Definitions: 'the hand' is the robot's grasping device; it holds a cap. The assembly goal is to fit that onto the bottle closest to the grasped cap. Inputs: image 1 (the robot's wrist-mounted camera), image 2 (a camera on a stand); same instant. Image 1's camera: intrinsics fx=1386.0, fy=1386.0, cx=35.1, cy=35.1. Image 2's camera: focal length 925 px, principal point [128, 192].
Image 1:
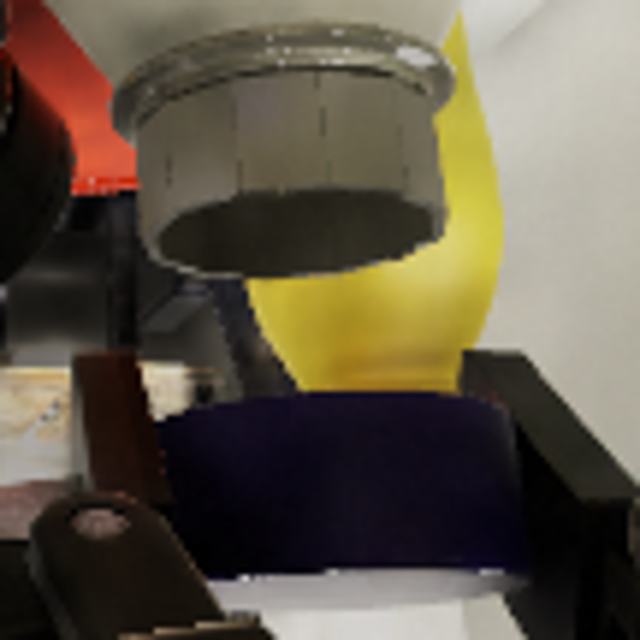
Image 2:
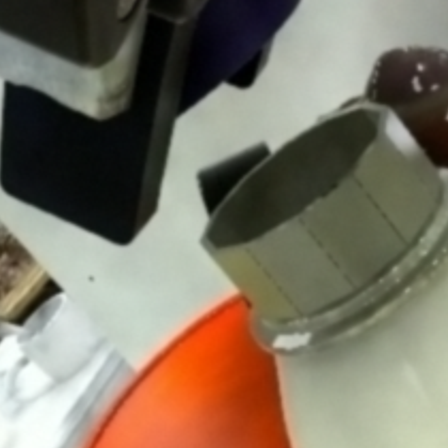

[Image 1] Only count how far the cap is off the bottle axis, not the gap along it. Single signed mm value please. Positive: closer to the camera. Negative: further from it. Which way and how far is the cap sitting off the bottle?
-2
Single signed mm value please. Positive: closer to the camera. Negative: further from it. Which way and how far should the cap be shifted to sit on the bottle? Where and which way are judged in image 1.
2
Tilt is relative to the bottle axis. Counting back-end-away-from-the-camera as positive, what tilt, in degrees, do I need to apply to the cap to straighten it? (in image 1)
2 degrees
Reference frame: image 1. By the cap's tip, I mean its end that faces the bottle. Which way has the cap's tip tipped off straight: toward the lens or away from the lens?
Away from the lens, by 2°.
